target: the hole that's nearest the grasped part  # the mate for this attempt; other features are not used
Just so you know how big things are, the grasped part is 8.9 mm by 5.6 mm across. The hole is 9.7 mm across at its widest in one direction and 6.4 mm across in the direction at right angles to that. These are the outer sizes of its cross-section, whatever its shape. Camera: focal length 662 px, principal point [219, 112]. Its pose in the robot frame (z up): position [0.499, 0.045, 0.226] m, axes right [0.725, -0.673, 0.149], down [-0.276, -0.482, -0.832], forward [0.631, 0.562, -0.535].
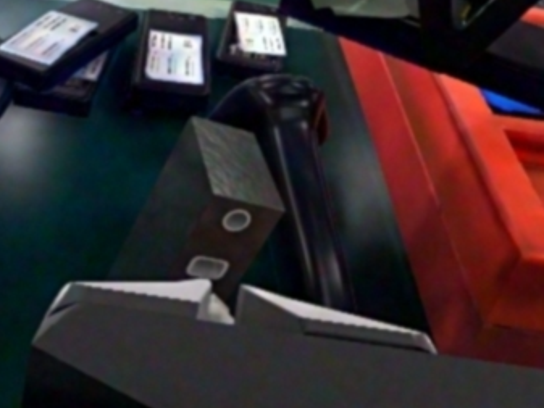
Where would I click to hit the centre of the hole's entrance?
[207, 268]

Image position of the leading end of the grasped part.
[219, 302]

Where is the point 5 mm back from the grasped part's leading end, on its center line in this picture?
[218, 313]

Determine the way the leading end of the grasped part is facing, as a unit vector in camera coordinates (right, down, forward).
[0.03, -0.32, 0.95]

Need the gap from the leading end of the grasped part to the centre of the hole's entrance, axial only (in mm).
18.2

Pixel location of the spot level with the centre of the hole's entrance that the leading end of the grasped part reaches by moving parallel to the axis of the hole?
[206, 253]

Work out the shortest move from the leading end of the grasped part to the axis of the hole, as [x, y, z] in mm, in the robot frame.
[1.0, -0.6, -6.2]

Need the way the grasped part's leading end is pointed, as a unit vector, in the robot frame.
[0.71, 0.66, -0.24]

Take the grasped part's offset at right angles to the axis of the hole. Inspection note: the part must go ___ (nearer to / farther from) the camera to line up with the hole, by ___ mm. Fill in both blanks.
Farther from, 6.3 mm

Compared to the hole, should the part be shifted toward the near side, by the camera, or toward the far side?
Toward the far side, 6.3 mm.

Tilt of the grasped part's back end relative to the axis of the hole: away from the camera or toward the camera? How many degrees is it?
18 degrees toward

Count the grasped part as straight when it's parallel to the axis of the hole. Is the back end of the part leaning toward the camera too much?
Yes

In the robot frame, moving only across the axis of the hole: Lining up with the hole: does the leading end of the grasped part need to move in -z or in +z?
-z

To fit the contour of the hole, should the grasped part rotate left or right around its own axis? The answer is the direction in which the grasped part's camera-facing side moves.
Left

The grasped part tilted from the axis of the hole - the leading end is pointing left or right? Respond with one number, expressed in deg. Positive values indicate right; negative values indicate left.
10

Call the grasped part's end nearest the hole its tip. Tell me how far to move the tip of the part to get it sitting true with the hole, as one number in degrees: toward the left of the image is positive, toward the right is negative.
10°

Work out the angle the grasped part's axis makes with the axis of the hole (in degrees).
21
